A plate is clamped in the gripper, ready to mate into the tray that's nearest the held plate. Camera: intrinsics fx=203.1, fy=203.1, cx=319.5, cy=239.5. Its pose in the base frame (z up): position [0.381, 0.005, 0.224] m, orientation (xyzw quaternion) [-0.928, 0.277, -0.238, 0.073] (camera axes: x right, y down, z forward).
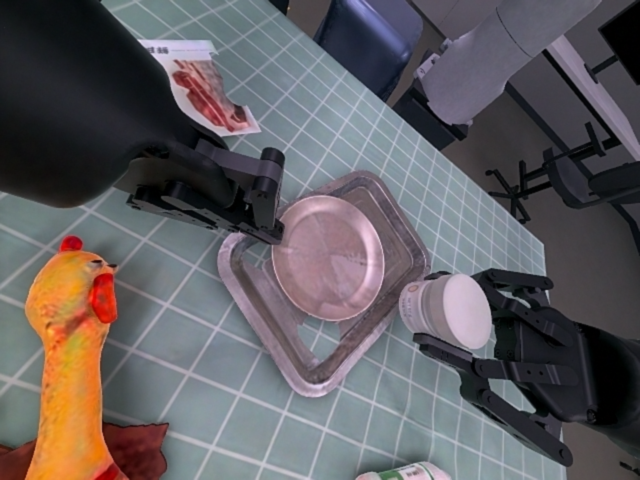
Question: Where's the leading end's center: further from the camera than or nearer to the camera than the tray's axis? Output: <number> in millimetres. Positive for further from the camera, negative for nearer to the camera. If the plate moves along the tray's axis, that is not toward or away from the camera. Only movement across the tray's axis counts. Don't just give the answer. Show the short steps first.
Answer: Leading end at [330, 255], tray at [348, 258]
Gap along the axis ≈ 3.8 mm
Pushed straight in, it lands at [328, 256]
Its miss has a component of 16.9 px nearer to the camera
Scale that way ≈ 0.72 px/mm
Offset = 16.9 / 0.72 = 23.5 mm
=> -23.5
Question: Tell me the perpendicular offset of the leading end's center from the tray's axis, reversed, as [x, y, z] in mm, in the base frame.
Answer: [20.4, -16.2, 0.0]
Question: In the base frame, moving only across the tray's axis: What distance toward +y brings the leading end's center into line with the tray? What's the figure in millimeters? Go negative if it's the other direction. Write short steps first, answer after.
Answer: Move toward the bottom of the picture ≈ 11.1 mm, along [-0.23, -0.97, 0.00]
Move further from the camera ≈ 23.6 mm, along [0.97, -0.23, 0.00]
y: 11.1 × -0.97 + 23.6 × -0.23 = -16.2 mm
=> -16.2
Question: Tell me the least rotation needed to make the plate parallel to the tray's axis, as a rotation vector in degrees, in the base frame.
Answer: [-1, -1, 0]
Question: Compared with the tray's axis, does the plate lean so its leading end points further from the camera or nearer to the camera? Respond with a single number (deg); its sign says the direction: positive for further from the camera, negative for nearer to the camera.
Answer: -1
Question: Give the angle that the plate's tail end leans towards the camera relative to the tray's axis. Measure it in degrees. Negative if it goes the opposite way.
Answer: -1
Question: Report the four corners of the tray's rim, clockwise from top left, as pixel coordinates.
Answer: [219, 249], [369, 172], [429, 264], [314, 395]
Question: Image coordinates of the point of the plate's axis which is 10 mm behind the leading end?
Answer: [334, 253]
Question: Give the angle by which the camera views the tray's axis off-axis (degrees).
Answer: 34
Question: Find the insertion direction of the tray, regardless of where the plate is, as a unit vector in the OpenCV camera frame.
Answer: [-0.40, 0.27, 0.88]
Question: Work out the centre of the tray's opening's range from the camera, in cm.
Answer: 25.0 cm
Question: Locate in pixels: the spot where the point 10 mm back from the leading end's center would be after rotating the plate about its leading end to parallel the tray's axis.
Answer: [334, 253]
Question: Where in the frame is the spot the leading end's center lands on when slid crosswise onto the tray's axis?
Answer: [349, 258]
